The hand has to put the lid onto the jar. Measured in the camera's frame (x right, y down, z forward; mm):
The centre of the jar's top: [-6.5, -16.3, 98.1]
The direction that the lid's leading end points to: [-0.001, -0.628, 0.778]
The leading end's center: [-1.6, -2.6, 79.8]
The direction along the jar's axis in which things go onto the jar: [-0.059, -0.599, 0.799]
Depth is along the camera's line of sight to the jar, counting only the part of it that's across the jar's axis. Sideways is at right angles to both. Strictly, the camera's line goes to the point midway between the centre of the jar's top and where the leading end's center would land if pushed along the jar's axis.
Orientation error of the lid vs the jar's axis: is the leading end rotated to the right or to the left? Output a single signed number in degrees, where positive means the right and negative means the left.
3

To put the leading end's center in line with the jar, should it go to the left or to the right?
Left

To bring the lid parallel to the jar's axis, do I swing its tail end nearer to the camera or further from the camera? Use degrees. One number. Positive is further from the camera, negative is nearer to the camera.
-2
